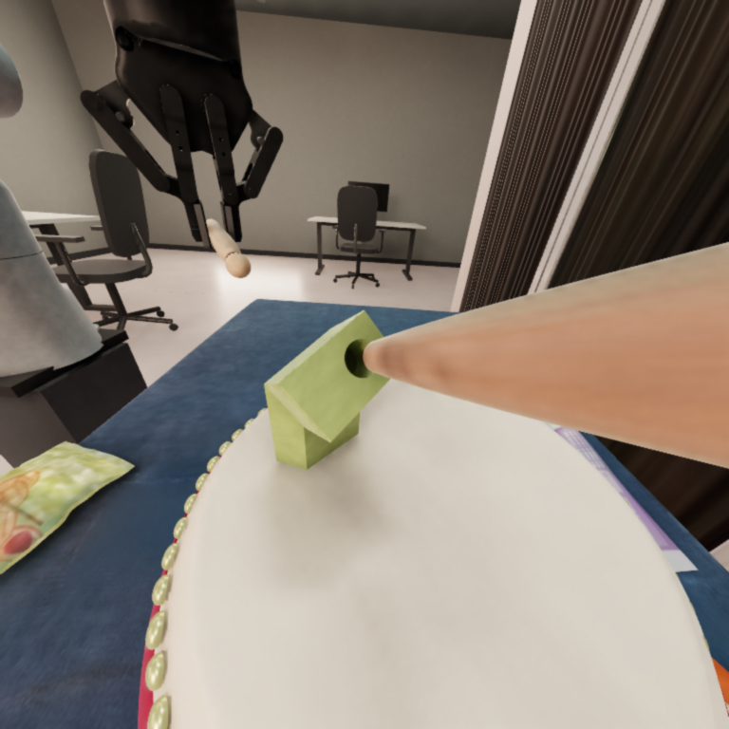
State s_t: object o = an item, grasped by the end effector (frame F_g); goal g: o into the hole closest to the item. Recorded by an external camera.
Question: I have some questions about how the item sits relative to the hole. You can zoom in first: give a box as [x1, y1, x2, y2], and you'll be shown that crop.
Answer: [310, 290, 490, 470]
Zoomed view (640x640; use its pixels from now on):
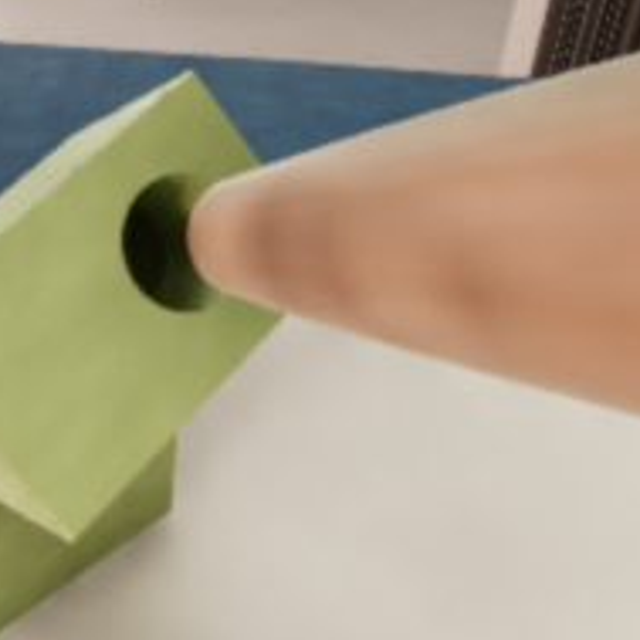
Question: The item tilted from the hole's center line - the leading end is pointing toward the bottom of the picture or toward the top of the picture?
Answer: up
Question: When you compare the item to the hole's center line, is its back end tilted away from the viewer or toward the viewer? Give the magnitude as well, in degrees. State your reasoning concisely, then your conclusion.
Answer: If it were straight, the item would be seen about 30° from end-on
It's seen about 24° from end-on
Its back end leans 30 - 24 = 6° toward the viewer, so its leading end points away from the viewer
Final answer: toward, 6 deg
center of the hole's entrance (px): (186, 242)
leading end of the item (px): (234, 236)
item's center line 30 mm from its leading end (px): (467, 236)
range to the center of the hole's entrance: 8.4 cm
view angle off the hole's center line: 27 deg
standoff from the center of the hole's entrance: 8.8 mm
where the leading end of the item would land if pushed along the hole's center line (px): (186, 245)
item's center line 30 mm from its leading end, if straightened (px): (511, 184)
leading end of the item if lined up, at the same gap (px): (234, 233)
